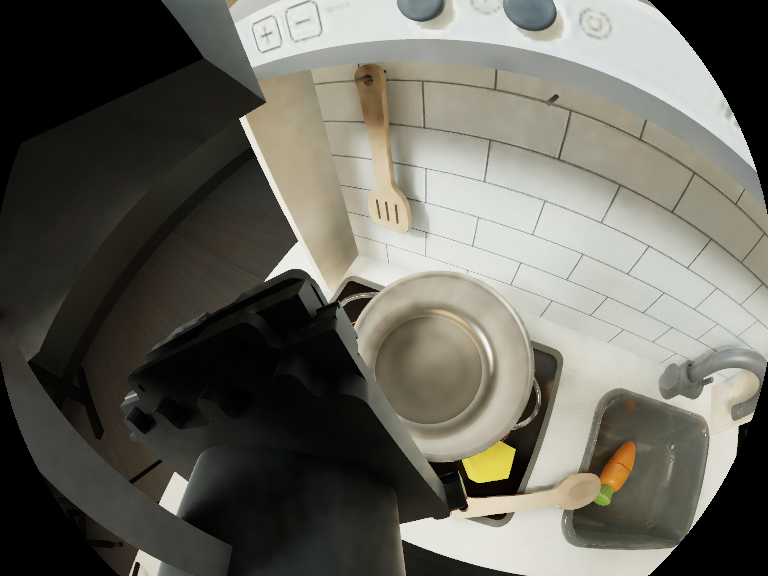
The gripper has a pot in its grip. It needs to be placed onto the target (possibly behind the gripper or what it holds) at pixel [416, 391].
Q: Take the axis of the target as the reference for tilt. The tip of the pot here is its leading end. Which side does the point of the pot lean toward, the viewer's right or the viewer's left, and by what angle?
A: The viewer's left, 9°

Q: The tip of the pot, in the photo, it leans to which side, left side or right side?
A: left

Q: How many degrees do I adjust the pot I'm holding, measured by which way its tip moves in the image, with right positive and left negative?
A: 9°

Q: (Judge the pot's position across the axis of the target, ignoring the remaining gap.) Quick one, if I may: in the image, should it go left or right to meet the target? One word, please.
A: left

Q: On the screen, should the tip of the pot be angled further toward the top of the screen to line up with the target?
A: No

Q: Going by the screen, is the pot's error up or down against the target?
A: The error is up on the screen.

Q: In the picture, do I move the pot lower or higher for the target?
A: Move it lower in the picture.

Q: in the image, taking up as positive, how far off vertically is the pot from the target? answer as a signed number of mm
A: +4.6 mm
